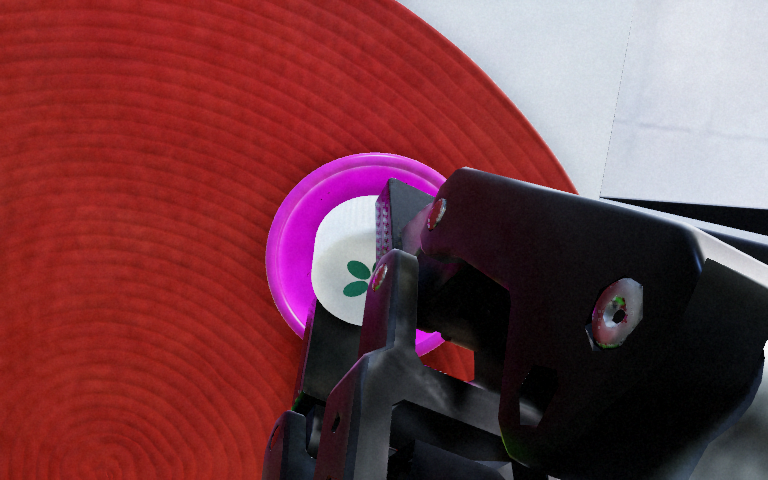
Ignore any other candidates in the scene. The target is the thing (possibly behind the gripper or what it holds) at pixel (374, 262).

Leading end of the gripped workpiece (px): (373, 244)
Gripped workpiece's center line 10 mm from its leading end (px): (373, 266)
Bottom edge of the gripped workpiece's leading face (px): (373, 290)
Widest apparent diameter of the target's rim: 198 px
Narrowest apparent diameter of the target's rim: 191 px
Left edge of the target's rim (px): (275, 263)
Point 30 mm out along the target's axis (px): (373, 287)
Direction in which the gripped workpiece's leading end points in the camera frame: [-0.02, -0.54, 0.84]
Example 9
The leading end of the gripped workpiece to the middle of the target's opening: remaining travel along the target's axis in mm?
Can't tell exactly when looking along the axis: probably 2 to 20 mm. A side view would settle it.
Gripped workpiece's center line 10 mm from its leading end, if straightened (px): (372, 250)
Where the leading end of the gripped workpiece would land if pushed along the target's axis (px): (373, 239)
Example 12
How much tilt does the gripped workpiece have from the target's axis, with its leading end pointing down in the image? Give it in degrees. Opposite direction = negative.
-24
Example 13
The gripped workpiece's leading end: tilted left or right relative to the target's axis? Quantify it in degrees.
1° left
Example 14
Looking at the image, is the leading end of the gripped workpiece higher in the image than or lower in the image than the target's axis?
Higher
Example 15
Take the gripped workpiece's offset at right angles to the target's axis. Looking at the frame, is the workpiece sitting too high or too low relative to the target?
Too high
